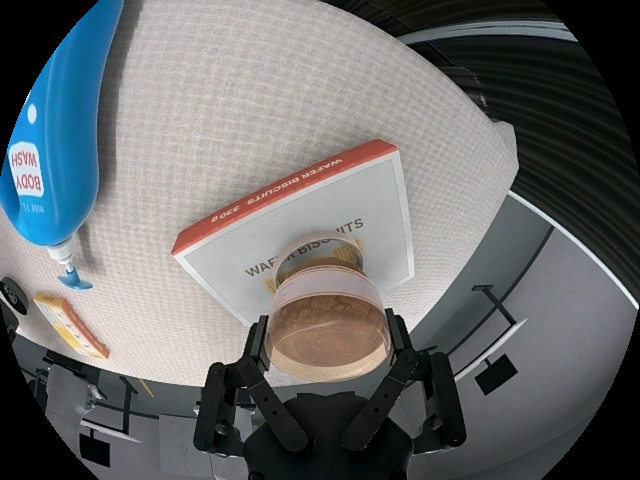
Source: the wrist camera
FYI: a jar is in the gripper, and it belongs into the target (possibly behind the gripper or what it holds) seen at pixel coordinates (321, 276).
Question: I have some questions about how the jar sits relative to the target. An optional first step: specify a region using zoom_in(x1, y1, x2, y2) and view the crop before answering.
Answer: zoom_in(230, 200, 450, 420)
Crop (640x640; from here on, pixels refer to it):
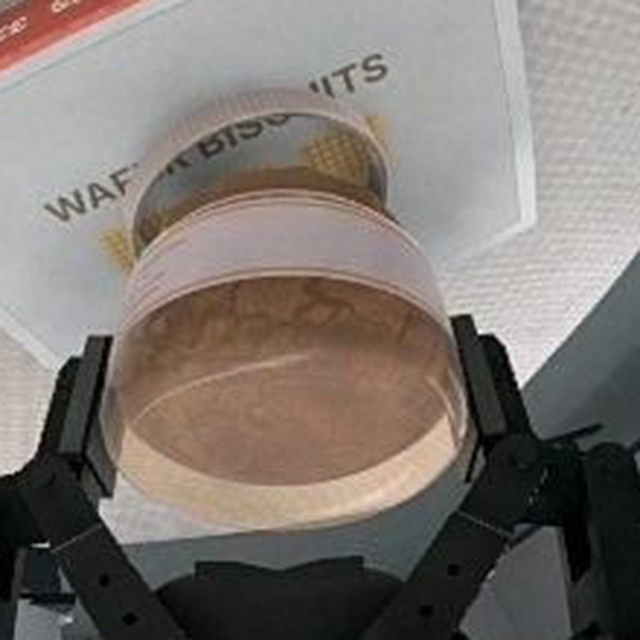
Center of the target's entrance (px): [265, 221]
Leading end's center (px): [280, 275]
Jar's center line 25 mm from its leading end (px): [282, 340]
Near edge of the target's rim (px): [228, 127]
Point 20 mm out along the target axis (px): [284, 269]
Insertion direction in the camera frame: [-0.27, -0.57, 0.78]
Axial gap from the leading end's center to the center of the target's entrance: 18.6 mm
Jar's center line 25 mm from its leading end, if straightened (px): [308, 344]
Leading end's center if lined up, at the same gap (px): [282, 266]
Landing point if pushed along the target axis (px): [263, 230]
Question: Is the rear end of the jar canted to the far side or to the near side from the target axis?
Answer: Near side
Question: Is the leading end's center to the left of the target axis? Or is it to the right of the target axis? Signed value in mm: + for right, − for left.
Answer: -1.5
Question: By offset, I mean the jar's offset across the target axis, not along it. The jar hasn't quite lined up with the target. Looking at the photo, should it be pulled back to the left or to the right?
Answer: It should be pulled back to the right.
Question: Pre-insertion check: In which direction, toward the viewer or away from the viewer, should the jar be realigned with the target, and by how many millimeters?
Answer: Toward the viewer, 3.7 mm
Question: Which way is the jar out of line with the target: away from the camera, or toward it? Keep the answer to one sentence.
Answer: It is out of line away from the camera.
